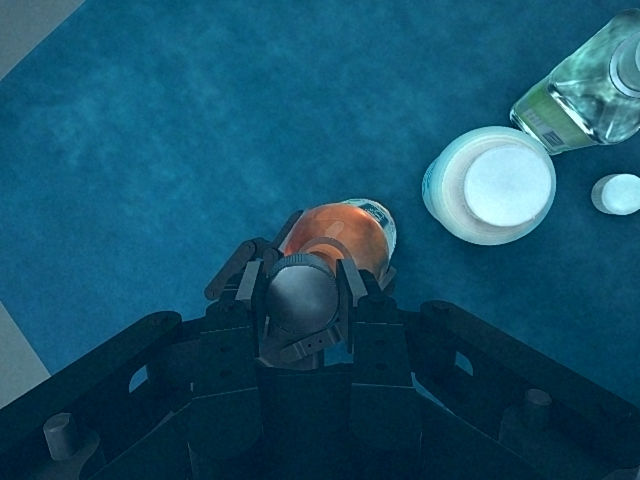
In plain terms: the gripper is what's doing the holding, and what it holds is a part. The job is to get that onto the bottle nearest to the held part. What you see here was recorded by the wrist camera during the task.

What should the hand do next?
Tilt the part's back end 16° left and 4° up in the image, pivoting on its leading end. Then push it straight on.
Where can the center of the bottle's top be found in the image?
(316, 273)
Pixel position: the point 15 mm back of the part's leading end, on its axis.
(302, 298)
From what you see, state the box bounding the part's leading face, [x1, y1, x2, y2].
[266, 252, 336, 319]
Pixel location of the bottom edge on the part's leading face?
(301, 319)
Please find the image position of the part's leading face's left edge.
(266, 287)
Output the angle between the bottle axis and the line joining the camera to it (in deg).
17°
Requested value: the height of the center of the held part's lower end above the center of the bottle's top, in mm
29.2 mm
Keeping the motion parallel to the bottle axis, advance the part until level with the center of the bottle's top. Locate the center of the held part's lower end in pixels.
(316, 272)
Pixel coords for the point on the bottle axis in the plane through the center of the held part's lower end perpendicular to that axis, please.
(301, 286)
